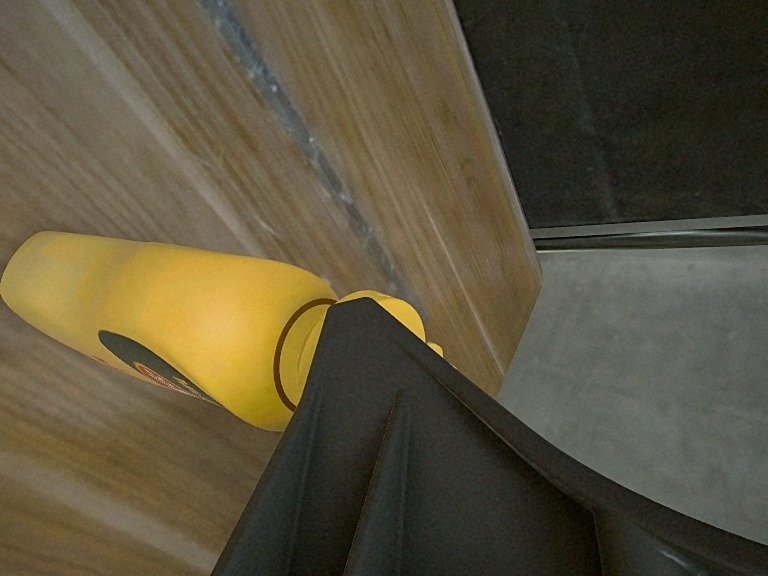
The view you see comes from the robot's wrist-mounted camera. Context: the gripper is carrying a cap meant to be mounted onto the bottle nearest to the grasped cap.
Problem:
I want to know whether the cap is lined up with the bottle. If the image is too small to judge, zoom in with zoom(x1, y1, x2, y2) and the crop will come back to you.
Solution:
zoom(160, 200, 490, 530)
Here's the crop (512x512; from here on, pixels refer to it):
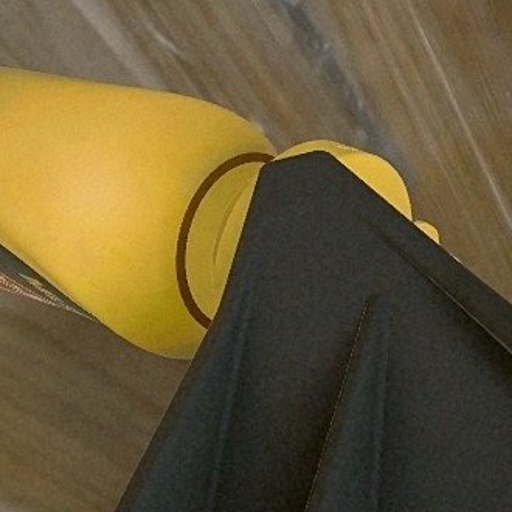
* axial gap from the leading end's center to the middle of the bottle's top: 20.2 mm
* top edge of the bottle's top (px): [295, 167]
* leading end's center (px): [301, 247]
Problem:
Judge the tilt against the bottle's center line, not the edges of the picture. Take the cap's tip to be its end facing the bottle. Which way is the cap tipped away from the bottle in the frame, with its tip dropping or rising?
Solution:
rising
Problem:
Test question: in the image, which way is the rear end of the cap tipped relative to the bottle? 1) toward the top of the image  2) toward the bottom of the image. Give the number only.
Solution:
2
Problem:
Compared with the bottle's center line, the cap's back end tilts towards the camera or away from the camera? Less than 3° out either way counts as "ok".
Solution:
ok
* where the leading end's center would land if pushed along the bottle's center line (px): [224, 228]
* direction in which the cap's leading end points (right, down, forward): [-0.73, -0.24, 0.64]
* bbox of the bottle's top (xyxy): [211, 166, 327, 334]
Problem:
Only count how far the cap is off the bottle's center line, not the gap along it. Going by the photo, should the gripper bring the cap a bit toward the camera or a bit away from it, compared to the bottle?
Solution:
A bit away from the camera, 16.2 mm.
